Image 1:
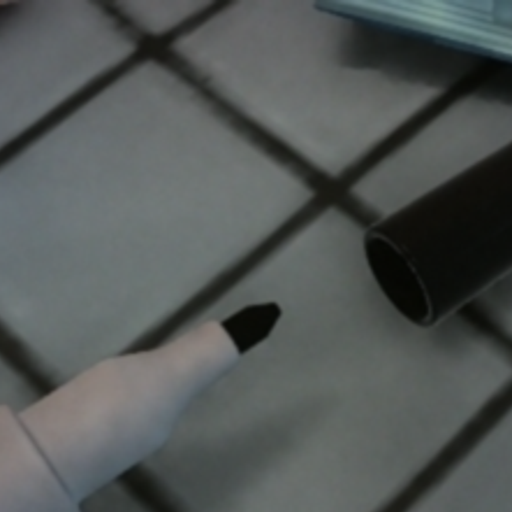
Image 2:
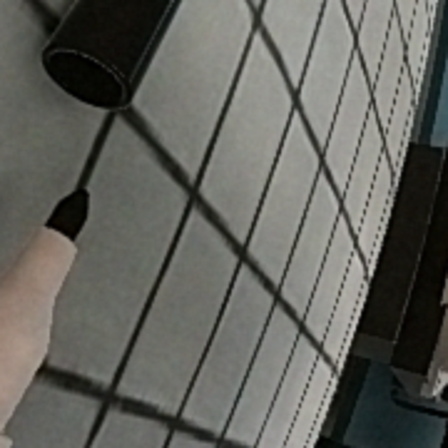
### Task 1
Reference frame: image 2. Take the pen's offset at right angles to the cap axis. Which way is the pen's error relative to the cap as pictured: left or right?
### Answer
Right

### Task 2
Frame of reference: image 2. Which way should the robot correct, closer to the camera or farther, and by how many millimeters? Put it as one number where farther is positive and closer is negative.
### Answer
+7.1 mm
